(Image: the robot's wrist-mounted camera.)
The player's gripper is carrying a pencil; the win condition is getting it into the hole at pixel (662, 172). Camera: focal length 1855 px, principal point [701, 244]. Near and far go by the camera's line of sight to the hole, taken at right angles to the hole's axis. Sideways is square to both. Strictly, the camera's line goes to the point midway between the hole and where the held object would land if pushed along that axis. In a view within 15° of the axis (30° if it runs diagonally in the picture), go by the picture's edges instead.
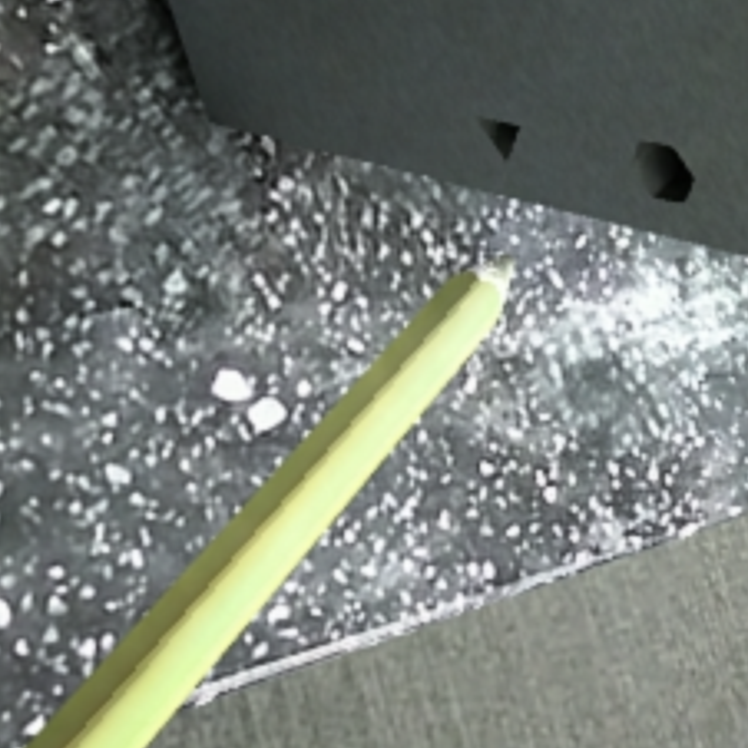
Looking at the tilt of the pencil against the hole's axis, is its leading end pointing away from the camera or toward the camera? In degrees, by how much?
away, 15°

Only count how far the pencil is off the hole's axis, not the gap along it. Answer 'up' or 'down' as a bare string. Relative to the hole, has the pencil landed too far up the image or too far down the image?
up

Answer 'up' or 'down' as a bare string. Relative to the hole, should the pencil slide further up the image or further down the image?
down

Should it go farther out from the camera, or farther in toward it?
Farther in toward the camera, 8.6 mm.

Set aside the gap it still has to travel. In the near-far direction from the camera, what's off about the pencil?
It's too far from the camera.
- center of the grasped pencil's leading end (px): [507, 260]
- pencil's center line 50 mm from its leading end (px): [320, 476]
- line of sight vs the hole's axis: 48°
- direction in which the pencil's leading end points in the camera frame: [0.32, -0.46, 0.83]
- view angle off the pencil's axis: 38°
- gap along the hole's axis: 22.3 mm
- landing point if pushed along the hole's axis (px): [601, 169]
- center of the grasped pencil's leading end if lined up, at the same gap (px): [569, 264]
